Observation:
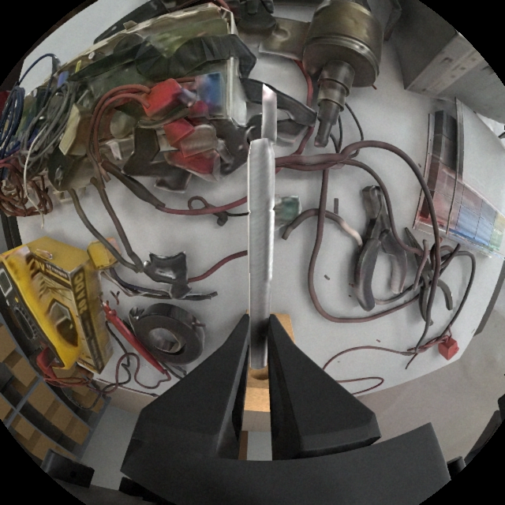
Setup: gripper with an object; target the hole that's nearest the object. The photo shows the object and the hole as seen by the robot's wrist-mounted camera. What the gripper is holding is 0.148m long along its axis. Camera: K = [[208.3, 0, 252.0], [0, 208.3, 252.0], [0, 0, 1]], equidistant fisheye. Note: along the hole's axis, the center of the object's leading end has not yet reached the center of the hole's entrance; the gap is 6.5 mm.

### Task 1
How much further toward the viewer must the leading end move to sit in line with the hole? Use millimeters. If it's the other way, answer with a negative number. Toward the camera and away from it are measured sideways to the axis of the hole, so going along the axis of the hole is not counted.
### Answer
0.0
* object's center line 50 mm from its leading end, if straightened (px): [273, 307]
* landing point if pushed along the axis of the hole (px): [255, 373]
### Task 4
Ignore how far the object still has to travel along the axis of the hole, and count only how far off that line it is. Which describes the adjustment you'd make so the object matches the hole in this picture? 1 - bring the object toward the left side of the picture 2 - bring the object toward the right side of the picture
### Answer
2
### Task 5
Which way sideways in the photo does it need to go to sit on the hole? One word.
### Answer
right
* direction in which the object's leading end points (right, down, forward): [0.00, 0.90, 0.43]
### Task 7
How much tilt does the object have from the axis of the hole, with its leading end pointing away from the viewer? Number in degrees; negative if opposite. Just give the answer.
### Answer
+7
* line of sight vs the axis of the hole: 37°
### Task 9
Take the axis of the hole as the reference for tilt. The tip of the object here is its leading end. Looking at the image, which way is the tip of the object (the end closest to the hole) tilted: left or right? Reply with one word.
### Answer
right
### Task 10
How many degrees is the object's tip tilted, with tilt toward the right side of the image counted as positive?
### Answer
7°
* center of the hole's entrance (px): [260, 374]
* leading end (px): [257, 367]
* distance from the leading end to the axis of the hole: 3.1 mm
